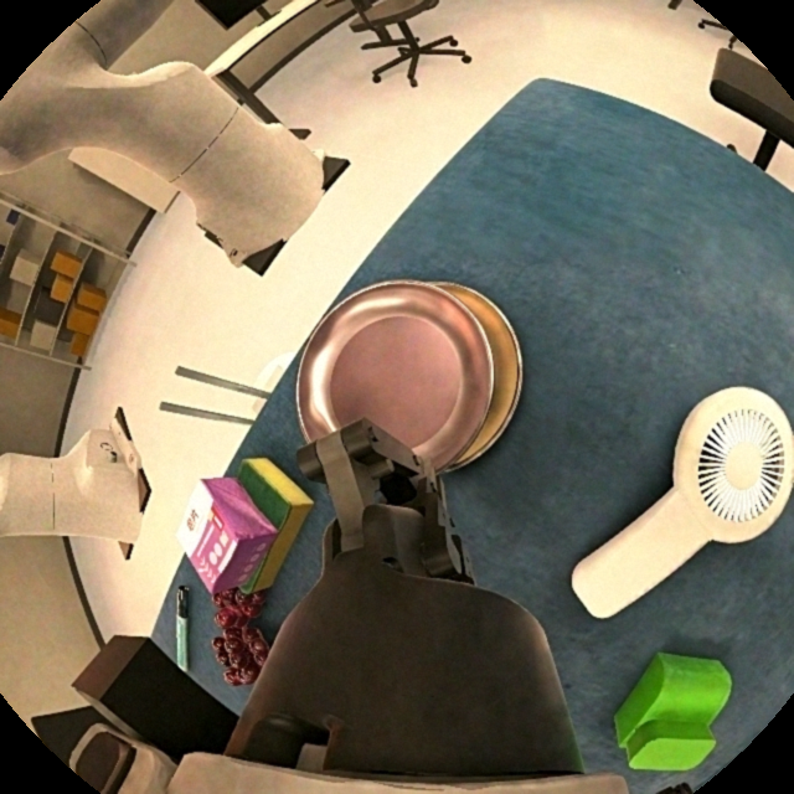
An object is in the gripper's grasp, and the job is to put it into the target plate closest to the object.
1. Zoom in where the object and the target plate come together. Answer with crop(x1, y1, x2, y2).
crop(180, 230, 540, 590)
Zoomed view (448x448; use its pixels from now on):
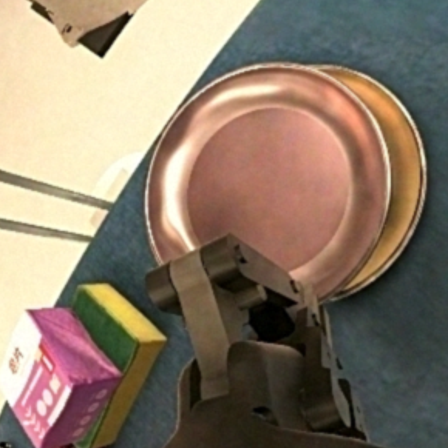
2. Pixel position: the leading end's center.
(262, 189)
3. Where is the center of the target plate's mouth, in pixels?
(296, 176)
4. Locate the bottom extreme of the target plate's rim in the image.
(297, 300)
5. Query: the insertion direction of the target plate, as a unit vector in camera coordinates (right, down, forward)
[0.40, 0.18, 0.90]
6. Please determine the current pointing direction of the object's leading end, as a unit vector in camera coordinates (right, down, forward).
[0.35, 0.16, 0.92]
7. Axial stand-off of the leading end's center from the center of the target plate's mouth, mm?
8.4 mm
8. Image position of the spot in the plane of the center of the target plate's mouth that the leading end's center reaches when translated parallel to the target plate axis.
(269, 192)
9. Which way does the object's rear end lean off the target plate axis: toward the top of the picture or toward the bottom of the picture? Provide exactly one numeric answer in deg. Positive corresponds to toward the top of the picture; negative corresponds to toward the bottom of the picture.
-1
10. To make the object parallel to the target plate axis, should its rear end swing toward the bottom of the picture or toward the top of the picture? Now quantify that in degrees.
1 degree up
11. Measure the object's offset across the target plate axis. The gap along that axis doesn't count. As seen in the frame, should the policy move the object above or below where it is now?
Above
